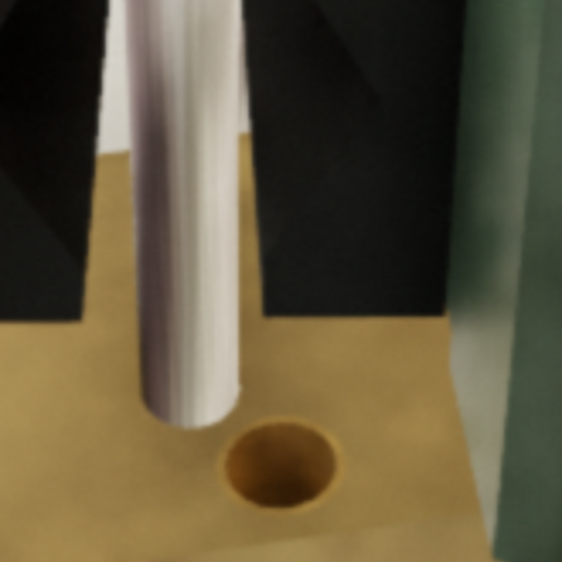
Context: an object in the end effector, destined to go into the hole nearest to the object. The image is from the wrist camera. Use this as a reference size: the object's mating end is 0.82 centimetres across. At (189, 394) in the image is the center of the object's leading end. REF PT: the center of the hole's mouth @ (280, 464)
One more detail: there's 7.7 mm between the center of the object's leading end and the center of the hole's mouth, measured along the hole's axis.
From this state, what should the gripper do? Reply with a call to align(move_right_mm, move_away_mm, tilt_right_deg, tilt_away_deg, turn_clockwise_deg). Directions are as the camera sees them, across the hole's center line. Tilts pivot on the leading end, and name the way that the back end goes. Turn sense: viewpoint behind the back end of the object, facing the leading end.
align(6.8, -1.4, -5, 1, 0)

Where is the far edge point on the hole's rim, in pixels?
(274, 423)

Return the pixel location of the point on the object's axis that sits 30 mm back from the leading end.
(182, 92)

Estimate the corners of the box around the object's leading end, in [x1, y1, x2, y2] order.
[140, 358, 238, 431]

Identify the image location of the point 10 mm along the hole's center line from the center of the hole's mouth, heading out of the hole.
(270, 374)

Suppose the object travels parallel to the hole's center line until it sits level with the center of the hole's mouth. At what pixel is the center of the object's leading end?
(199, 462)

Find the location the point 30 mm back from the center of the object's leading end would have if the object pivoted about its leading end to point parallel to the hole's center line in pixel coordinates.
(144, 92)
